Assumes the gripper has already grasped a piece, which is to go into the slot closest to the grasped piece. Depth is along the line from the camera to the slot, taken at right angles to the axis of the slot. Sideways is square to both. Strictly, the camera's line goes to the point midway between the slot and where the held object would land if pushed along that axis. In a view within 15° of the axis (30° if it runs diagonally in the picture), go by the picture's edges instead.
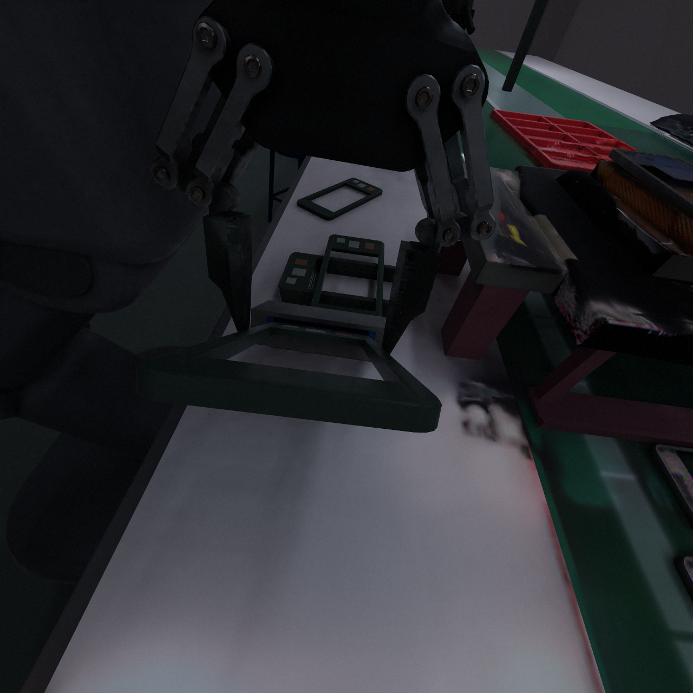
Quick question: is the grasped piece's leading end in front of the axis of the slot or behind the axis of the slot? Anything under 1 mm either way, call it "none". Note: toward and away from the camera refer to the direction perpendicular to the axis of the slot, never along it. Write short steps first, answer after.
Leading end at (319, 333), slot at (320, 328)
Gap along the axis ≈ 5.5 mm
Pushed straight in, it lands at (320, 331)
Its miss has a component of 2.2 px away from the viewer
Scale that way ≈ 1.2 px/mm
Offset = 2.2 / 1.2 = 1.8 mm
Final answer: Behind

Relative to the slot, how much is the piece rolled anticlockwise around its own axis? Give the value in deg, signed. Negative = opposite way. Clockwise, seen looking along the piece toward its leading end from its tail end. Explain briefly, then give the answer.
Across its leading end, its midline runs from (275, 326) to (363, 339)
Matched to the slot, that would run from (275, 327) to (363, 338)
So it's rolled about 0°
Final answer: 0

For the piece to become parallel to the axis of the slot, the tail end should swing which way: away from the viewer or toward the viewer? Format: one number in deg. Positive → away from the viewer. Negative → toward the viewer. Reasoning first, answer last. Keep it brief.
If it were straight, the piece would be seen about 16° from end-on
It's seen about 6° from end-on
Its tail end leans 16 - 6 = 10° toward the viewer, so its leading end points away from the viewer
Final answer: 10

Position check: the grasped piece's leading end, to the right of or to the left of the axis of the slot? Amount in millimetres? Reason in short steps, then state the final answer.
Leading end at (319, 333), slot at (320, 328)
Gap along the axis ≈ 5.5 mm
Pushed straight in, it lands at (320, 331)
Its miss has a component of 1.2 px to the right
Scale that way ≈ 1.25 px/mm
Offset = 1.2 / 1.25 = 1.0 mm
Final answer: 1.0 mm right

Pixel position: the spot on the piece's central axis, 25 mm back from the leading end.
(318, 336)

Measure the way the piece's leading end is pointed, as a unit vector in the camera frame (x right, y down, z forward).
[-0.05, -0.14, 0.99]

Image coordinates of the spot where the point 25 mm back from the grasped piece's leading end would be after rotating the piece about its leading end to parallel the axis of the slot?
(315, 341)

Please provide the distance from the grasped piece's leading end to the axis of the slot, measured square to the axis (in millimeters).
2.0
